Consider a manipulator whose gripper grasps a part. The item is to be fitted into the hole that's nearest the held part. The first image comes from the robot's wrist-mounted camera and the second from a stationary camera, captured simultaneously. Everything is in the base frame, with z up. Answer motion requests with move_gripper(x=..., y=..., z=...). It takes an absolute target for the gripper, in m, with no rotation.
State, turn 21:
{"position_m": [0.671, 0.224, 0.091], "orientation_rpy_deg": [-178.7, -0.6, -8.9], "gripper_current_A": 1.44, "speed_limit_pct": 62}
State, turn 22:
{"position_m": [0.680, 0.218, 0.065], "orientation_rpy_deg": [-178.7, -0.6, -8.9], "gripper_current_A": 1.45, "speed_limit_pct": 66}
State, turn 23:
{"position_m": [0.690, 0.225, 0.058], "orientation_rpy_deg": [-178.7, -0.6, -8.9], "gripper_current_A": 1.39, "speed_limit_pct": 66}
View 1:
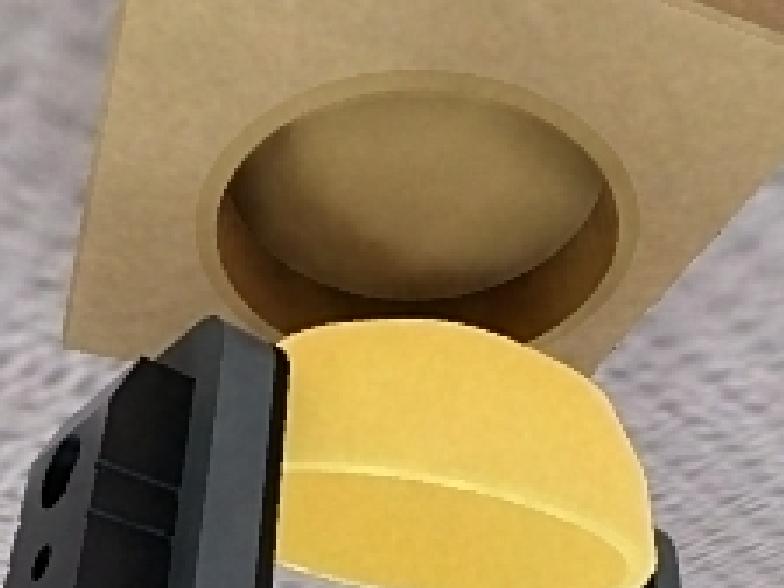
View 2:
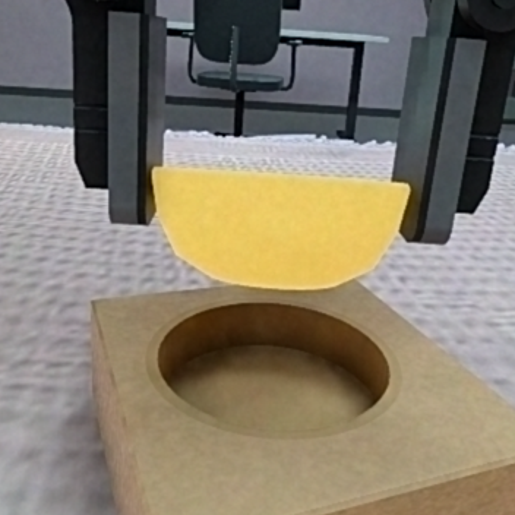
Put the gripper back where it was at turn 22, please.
move_gripper(x=0.680, y=0.218, z=0.065)

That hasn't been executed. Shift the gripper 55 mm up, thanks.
move_gripper(x=0.690, y=0.225, z=0.113)

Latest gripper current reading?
1.39 A

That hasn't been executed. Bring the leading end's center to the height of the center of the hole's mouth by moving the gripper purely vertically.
move_gripper(x=0.690, y=0.225, z=0.040)
